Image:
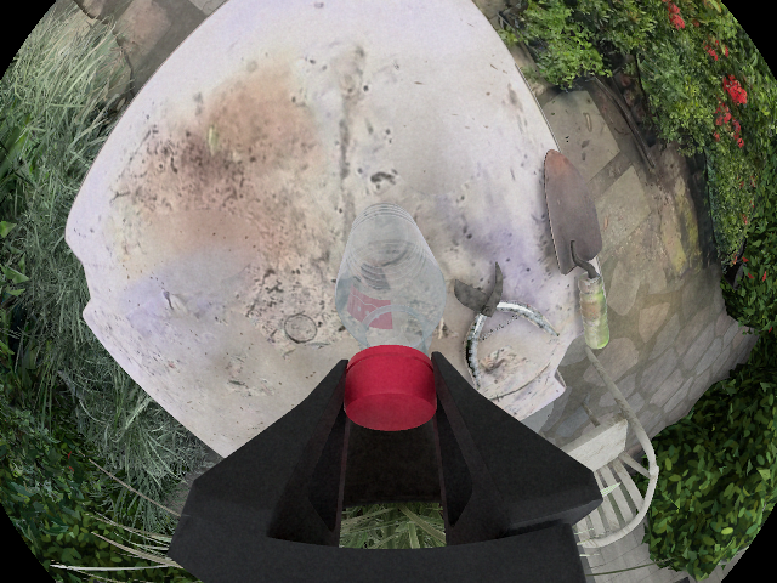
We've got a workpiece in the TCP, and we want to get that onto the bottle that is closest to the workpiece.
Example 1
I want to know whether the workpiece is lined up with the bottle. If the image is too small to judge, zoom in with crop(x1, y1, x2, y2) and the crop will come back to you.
crop(300, 280, 450, 430)
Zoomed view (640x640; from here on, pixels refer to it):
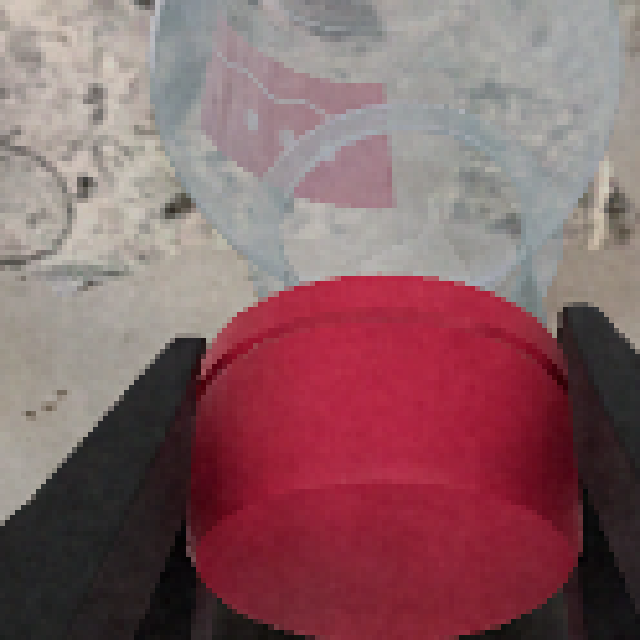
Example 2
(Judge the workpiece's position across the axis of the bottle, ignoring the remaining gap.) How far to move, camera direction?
2.9 mm away from the camera.
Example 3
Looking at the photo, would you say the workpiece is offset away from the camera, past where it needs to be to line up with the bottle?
No
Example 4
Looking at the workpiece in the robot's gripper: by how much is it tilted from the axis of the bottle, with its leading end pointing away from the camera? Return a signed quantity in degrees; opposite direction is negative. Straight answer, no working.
-15
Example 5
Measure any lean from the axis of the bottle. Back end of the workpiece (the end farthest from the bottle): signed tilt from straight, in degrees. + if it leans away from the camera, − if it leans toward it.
15°
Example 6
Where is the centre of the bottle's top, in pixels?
(415, 346)
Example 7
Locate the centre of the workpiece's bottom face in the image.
(384, 388)
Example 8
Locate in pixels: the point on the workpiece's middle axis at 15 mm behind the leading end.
(384, 542)
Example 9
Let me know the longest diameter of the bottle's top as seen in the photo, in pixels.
267 px
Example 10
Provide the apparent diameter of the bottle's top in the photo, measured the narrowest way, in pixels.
206 px
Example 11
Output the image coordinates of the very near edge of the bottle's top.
(406, 234)
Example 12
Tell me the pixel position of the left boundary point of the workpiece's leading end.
(203, 391)
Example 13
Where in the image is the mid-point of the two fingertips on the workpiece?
(383, 372)
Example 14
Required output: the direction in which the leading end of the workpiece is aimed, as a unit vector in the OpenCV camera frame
[0.01, -0.66, 0.75]
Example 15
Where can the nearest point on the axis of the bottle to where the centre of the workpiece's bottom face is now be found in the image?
(421, 409)
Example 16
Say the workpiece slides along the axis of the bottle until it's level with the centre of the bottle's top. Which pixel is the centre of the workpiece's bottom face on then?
(380, 324)
